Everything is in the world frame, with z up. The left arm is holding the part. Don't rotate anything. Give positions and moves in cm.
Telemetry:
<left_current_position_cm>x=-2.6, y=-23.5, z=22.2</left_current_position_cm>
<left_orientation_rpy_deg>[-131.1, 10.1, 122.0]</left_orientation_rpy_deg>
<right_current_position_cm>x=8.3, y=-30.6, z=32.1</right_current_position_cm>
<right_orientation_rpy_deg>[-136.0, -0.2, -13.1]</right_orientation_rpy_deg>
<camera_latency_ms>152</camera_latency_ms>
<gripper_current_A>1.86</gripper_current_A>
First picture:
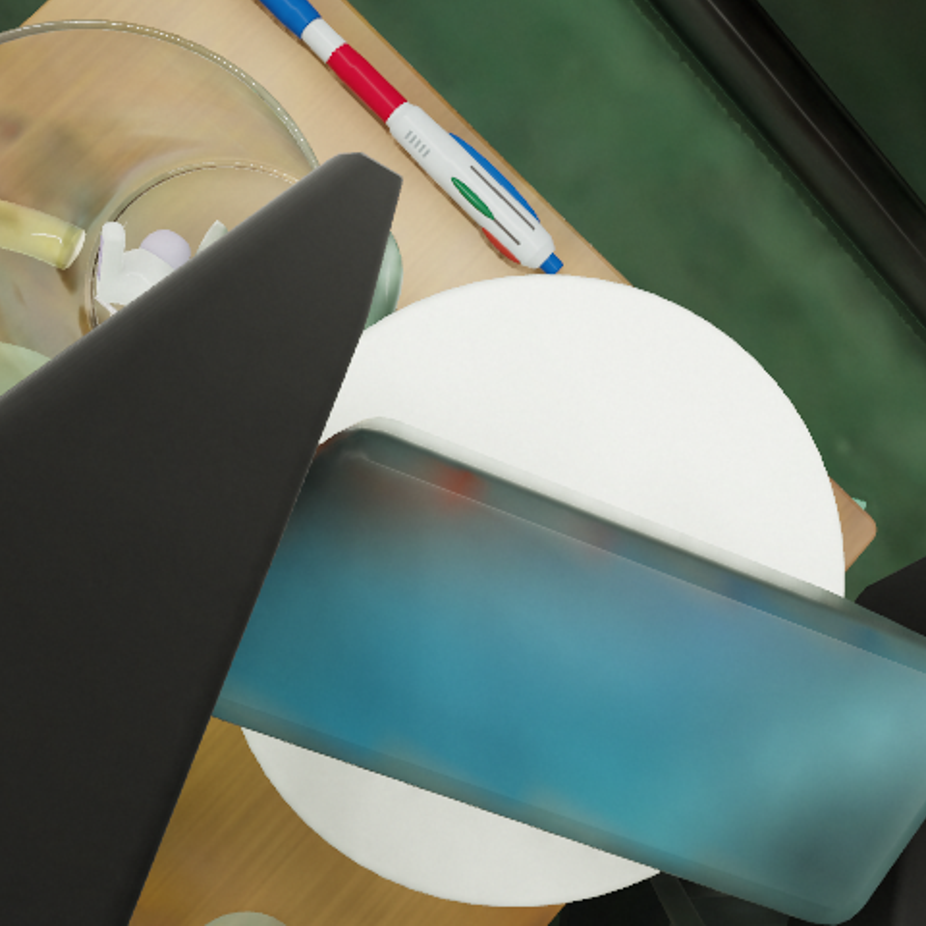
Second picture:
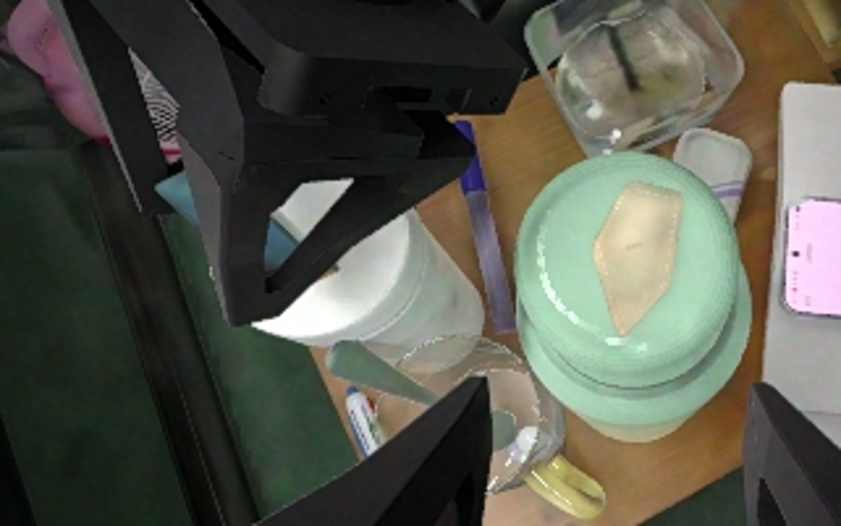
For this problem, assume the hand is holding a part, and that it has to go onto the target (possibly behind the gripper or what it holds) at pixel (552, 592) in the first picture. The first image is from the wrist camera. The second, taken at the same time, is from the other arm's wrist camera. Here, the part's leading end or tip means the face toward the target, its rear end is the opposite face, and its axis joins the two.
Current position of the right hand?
x=8.3, y=-30.6, z=32.1
